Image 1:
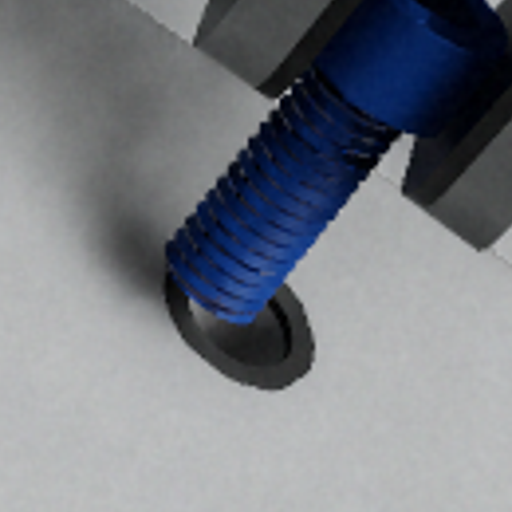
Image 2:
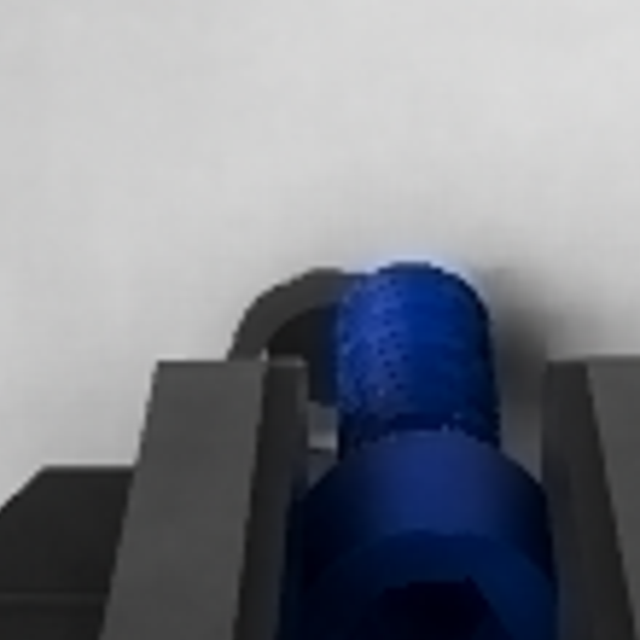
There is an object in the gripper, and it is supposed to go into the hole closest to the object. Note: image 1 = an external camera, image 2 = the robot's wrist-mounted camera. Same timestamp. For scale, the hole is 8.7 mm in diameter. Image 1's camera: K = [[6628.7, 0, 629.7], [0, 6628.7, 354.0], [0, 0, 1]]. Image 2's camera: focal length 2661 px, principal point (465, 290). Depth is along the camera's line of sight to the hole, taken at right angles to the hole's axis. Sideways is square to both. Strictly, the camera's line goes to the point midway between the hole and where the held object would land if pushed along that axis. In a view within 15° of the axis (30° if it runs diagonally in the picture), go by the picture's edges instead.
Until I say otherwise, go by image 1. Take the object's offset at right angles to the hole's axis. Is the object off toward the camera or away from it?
toward
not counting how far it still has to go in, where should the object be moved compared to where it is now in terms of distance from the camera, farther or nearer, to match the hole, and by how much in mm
farther, 5.2 mm
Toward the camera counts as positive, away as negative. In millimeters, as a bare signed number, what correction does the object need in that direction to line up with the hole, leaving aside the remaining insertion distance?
-5.2
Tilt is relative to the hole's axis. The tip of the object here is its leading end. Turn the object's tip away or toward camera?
away
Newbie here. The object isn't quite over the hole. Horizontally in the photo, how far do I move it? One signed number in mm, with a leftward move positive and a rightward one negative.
-3.3 mm
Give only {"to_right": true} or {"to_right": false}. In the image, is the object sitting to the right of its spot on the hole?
{"to_right": false}
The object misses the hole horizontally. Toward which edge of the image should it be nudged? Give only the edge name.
right
